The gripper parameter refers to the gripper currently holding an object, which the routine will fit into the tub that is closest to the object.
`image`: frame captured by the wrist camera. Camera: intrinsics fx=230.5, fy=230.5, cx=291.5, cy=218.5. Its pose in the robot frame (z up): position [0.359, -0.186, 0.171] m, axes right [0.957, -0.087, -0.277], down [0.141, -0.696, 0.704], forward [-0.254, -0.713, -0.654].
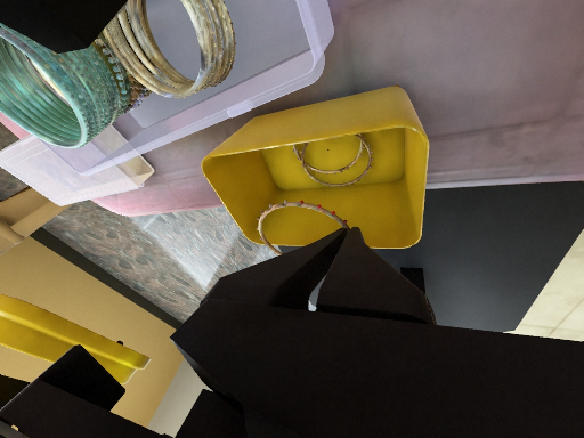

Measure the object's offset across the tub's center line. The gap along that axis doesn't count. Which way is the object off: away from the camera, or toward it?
away

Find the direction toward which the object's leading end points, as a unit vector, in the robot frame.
[-0.01, 0.01, -1.00]

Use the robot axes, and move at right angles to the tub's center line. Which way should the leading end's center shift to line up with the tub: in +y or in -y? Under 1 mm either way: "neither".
+y

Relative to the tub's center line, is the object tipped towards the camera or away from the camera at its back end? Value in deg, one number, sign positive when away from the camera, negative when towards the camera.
1

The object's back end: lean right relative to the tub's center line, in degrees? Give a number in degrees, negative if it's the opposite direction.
0

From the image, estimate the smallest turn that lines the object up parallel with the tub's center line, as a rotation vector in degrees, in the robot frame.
[-1, 0, 0]

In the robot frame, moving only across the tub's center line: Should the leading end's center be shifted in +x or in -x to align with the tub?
-x

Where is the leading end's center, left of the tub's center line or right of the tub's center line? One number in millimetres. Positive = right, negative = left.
5.0

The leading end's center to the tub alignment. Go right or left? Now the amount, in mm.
5.0 mm left

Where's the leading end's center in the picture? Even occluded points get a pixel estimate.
[305, 237]

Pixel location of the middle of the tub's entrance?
[307, 203]

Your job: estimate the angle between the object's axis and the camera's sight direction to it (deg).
53

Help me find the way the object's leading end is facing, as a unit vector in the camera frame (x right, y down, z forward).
[0.27, -0.71, 0.64]

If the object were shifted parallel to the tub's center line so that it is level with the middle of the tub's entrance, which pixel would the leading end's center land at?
[313, 210]

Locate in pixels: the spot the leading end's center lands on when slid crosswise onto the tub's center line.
[298, 230]
